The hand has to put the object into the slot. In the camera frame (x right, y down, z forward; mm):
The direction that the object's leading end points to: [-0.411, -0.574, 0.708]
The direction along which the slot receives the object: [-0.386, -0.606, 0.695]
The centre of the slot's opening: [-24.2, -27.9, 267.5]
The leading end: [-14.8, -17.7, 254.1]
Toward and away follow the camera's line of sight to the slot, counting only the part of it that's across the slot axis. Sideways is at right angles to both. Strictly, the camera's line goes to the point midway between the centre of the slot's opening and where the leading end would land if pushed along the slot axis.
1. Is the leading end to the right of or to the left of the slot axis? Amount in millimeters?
right, 2.4 mm
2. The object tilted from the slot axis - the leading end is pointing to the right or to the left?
left
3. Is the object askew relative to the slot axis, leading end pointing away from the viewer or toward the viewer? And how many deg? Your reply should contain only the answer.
away, 1°
